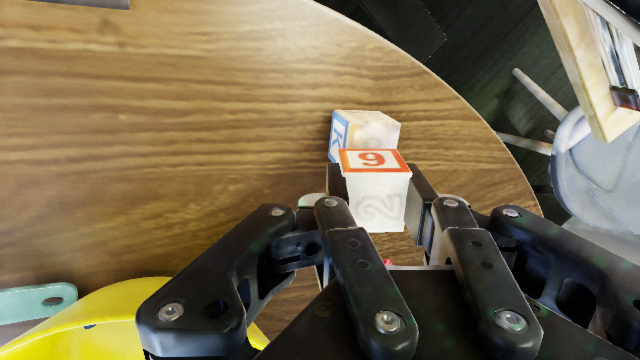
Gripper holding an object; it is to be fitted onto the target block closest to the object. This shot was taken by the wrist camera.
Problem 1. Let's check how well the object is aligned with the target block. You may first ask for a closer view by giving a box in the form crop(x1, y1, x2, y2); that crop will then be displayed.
crop(250, 70, 410, 230)
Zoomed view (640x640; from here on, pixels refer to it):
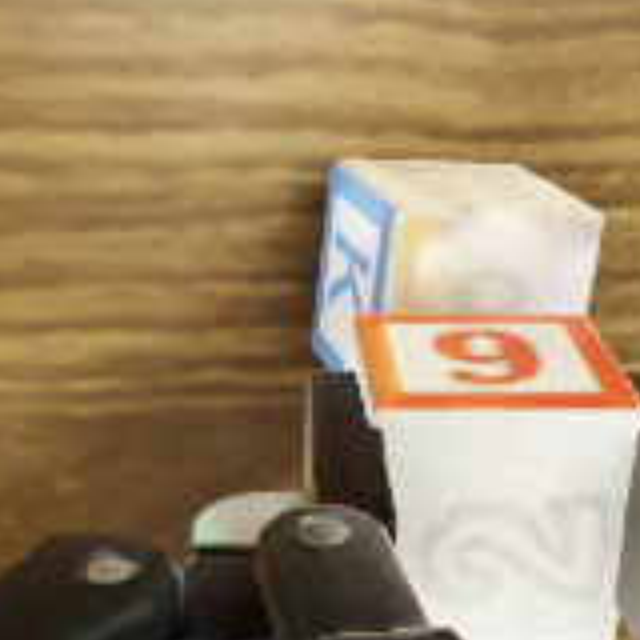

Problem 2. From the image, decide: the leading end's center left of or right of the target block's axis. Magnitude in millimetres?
5.7 mm left

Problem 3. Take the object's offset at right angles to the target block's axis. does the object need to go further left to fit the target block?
no

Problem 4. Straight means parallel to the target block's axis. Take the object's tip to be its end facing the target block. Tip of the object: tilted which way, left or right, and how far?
11.3° to the right

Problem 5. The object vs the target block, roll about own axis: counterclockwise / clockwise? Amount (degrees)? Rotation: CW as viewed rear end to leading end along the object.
3.5 degrees counterclockwise

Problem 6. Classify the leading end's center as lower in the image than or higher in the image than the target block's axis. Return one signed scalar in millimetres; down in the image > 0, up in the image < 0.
11.2

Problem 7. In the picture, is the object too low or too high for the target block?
It's too low in the picture.

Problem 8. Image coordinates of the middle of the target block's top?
(486, 319)

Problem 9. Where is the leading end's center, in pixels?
(457, 423)

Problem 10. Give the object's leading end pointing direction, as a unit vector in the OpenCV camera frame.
[-0.03, -0.43, 0.90]

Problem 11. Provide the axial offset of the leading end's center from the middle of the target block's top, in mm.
6.5

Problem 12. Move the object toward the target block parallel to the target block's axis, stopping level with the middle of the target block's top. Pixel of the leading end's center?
(440, 403)

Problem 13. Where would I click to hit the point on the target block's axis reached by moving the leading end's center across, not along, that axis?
(504, 336)
